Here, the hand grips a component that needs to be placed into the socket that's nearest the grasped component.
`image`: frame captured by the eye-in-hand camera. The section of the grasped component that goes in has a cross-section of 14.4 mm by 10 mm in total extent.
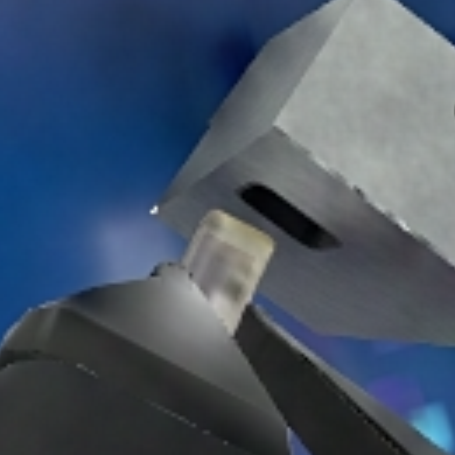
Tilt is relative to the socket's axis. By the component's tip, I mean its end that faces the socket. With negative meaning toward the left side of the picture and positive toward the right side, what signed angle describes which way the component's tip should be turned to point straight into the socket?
+7°
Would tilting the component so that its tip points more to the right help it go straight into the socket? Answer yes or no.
yes
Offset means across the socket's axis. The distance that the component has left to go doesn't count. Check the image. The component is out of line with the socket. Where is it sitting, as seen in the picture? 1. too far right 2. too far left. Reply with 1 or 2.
2
